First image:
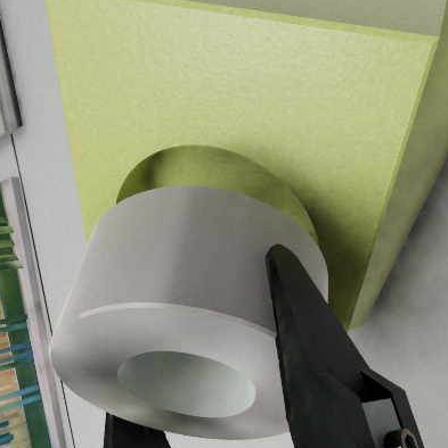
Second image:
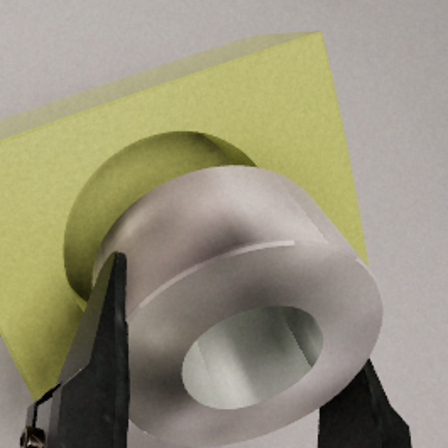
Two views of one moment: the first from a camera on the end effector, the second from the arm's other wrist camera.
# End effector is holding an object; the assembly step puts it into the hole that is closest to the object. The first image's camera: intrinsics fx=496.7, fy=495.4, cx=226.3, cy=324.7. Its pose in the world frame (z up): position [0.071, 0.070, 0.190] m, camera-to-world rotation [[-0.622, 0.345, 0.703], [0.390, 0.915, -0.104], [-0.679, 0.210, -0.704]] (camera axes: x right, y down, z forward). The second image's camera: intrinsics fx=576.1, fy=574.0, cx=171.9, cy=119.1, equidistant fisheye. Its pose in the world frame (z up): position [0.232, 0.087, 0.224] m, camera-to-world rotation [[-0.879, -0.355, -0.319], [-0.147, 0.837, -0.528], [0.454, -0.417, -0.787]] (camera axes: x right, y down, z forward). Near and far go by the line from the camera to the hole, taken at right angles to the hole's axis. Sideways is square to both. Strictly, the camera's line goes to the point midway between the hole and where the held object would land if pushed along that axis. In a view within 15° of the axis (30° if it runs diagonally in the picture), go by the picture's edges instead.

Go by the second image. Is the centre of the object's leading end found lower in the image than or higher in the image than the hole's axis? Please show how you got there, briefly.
Leading end at (214, 272), hole at (177, 244)
Gap along the axis ≈ 15.4 mm
Pushed straight in, it lands at (191, 253)
Its miss has a component of 11.1 px toward the bottom of the picture
Scale that way ≈ 3.35 px/mm
Offset = 11.1 / 3.35 = 3.3 mm
Final answer: lower

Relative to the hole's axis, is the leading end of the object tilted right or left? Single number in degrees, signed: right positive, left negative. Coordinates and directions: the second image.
8

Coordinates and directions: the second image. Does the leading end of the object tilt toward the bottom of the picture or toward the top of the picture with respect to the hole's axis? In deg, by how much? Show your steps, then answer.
Leading end at (214, 272)
30 mm back along its center line: (250, 352)
If it were straight, that would be at (273, 318)
The difference has a component of 33.7 px toward the bottom of the picture
At about 4.02 px/mm, that's 33.7 / 4.02 = 8.4 mm
Its rear end leans asin(8.4 / 30) = 16° that way, so its leading end points toward the top of the picture
Final answer: up, 16°
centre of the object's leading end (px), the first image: (207, 278)
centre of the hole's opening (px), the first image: (212, 252)
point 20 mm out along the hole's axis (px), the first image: (184, 293)
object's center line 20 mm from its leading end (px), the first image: (195, 341)
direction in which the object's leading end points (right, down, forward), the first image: [0.12, -0.82, 0.55]
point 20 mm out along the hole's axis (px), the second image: (207, 268)
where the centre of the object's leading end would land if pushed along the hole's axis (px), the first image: (226, 247)

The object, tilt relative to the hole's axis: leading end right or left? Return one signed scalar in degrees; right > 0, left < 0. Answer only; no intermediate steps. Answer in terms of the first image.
-17

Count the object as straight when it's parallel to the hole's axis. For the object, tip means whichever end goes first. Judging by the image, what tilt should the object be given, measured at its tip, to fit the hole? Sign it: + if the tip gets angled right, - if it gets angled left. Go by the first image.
17°
